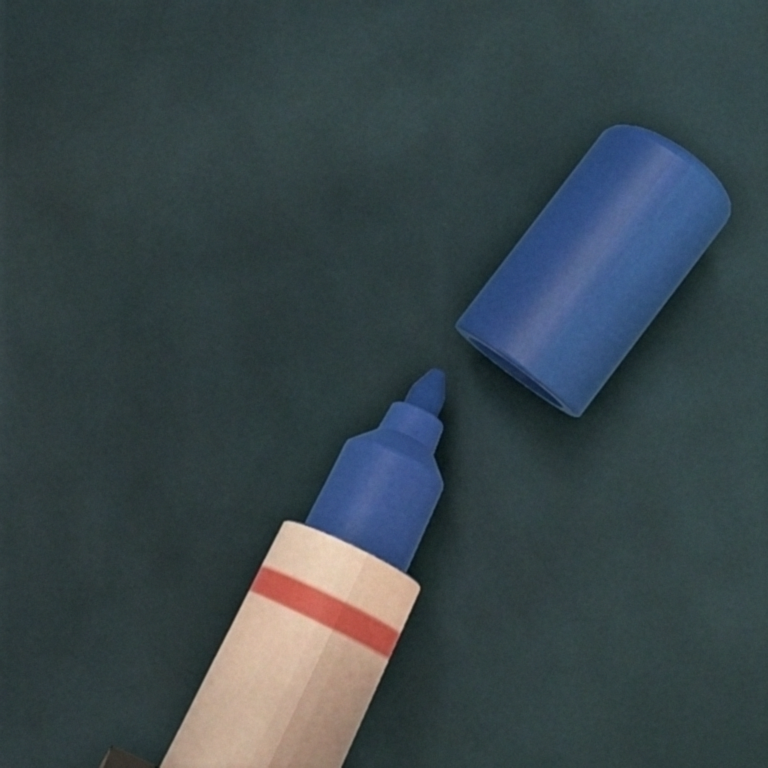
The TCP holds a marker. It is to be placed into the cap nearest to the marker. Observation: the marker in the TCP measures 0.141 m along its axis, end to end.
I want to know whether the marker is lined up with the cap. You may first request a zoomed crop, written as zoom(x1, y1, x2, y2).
zoom(230, 200, 600, 570)
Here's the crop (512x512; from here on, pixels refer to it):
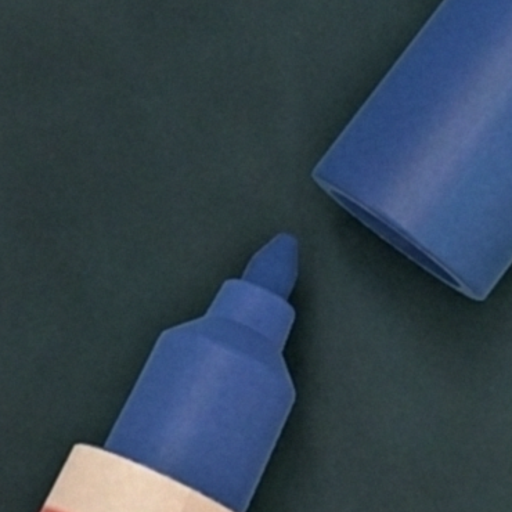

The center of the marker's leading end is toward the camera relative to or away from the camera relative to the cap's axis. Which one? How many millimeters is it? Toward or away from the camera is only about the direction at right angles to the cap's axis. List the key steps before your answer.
Leading end at (289, 235), cap at (394, 238)
Gap along the axis ≈ 5.4 mm
Pushed straight in, it lands at (325, 188)
Its miss has a component of 2.1 px away from the camera
Scale that way ≈ 0.82 px/mm
Offset = 2.1 / 0.82 = 2.6 mm
So: Away, 2.6 mm

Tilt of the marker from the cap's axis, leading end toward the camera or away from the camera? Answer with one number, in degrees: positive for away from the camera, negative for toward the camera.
+18

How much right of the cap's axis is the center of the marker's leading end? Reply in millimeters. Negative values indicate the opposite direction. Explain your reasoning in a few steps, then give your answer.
Leading end at (289, 235), cap at (394, 238)
Gap along the axis ≈ 5.4 mm
Pushed straight in, it lands at (325, 188)
Its miss has a component of 84.8 px left
Scale that way ≈ 11.08 px/mm
Offset = 84.8 / 11.08 = 7.7 mm
So: -7.7

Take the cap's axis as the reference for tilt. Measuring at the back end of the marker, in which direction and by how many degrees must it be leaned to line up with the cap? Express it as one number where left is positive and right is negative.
+12°

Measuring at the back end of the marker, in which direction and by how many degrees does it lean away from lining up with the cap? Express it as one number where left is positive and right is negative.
-12°
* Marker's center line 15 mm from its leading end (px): (220, 380)
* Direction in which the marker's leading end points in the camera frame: [0.42, -0.86, 0.29]
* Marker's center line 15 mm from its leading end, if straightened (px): (191, 365)
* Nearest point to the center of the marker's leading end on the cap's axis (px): (357, 286)
